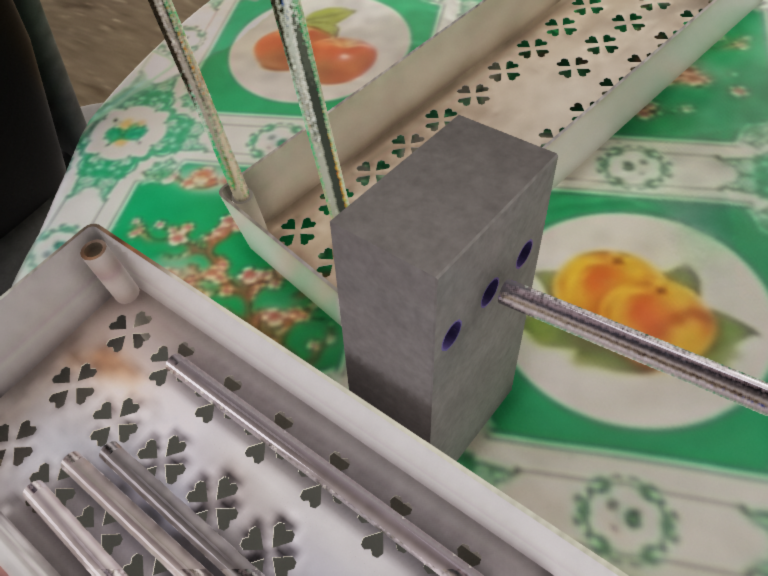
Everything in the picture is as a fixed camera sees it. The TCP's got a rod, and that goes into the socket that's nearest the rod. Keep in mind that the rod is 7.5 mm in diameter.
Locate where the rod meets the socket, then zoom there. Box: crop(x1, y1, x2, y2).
crop(440, 230, 580, 370)
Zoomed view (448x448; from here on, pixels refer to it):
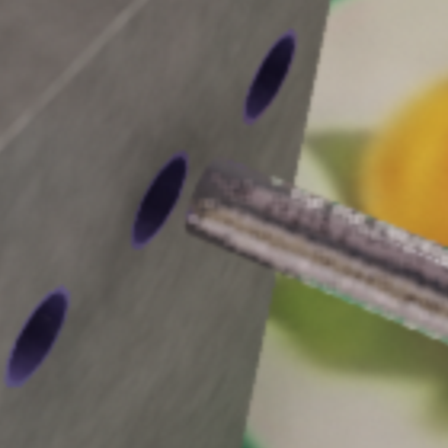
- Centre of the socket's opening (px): [159, 200]
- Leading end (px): [205, 195]
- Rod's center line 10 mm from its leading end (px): [307, 237]
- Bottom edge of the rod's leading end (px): [188, 234]
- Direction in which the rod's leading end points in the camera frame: [-0.82, -0.37, 0.44]
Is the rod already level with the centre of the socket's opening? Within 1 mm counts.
No
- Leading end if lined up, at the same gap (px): [205, 224]
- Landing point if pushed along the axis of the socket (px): [159, 172]
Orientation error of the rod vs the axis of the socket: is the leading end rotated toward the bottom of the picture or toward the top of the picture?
Down
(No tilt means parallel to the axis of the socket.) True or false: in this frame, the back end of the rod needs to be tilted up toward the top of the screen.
False
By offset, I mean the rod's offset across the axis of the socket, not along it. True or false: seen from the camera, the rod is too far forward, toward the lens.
True
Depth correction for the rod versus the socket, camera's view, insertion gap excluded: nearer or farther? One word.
farther
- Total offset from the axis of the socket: 4.8 mm
